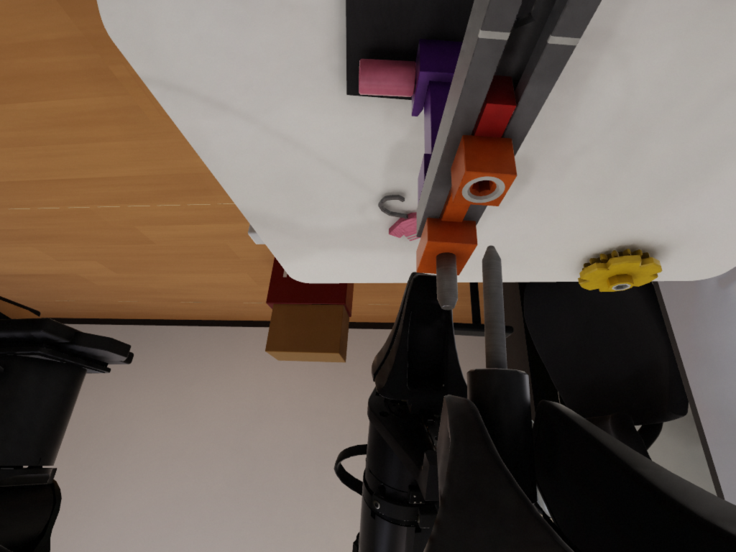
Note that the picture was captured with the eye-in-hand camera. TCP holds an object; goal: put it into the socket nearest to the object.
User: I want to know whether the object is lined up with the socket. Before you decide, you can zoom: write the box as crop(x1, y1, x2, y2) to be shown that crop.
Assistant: crop(350, 140, 570, 360)
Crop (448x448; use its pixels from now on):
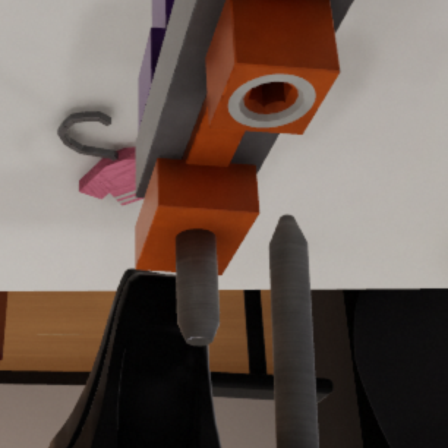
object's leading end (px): (286, 216)
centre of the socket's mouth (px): (271, 102)
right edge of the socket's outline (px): (301, 97)
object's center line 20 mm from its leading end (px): (292, 335)
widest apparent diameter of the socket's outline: 60 px
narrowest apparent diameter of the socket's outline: 35 px
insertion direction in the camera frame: [0.06, -0.90, 0.43]
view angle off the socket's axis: 52.3 deg
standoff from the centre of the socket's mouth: 24.6 mm
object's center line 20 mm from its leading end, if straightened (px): (298, 330)
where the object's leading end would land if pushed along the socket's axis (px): (274, 95)

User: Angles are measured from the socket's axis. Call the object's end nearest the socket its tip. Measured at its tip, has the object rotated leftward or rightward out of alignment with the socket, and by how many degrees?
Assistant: Rightward, 2.6°

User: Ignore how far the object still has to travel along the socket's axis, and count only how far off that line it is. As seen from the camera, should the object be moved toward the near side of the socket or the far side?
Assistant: far

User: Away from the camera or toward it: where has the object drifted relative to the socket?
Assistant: Toward it

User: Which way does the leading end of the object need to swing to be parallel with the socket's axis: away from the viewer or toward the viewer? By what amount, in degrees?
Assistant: 7.2 deg away
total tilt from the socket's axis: 7.6 deg
